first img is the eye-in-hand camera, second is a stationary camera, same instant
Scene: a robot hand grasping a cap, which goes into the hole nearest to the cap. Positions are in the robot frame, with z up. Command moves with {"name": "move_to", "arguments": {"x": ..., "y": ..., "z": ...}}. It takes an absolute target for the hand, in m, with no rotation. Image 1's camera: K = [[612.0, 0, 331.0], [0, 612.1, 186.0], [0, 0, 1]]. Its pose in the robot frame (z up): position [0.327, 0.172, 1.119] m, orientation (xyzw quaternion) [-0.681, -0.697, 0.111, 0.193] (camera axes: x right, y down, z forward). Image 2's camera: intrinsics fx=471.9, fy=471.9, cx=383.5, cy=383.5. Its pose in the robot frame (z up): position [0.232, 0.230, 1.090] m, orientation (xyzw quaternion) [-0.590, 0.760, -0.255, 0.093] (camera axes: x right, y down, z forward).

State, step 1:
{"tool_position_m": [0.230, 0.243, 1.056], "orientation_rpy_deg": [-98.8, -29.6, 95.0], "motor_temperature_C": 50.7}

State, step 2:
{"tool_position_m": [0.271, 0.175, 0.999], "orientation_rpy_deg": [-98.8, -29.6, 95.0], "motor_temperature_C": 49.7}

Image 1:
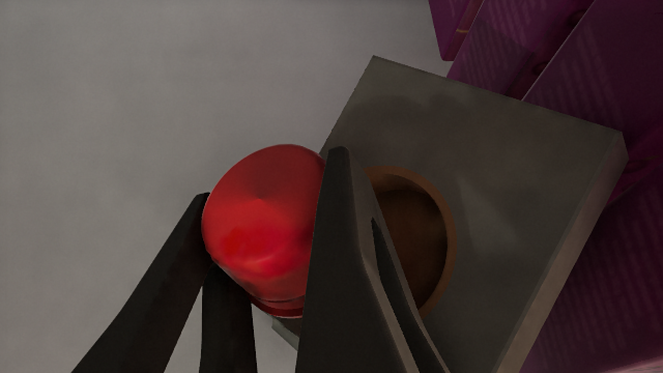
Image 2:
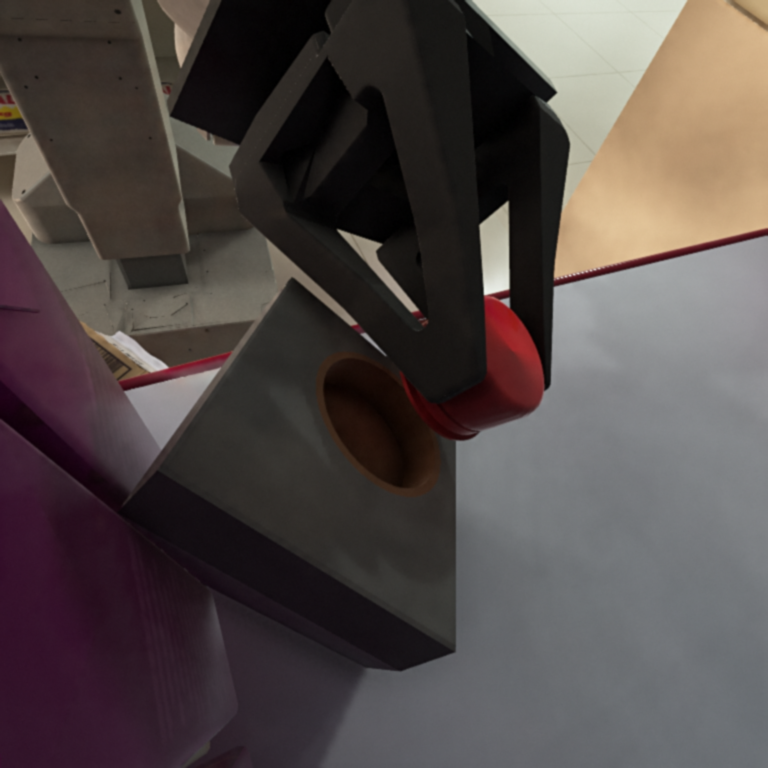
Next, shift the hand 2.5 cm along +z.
{"name": "move_to", "arguments": {"x": 0.271, "y": 0.175, "z": 1.024}}
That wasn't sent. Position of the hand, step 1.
[0.230, 0.243, 1.056]
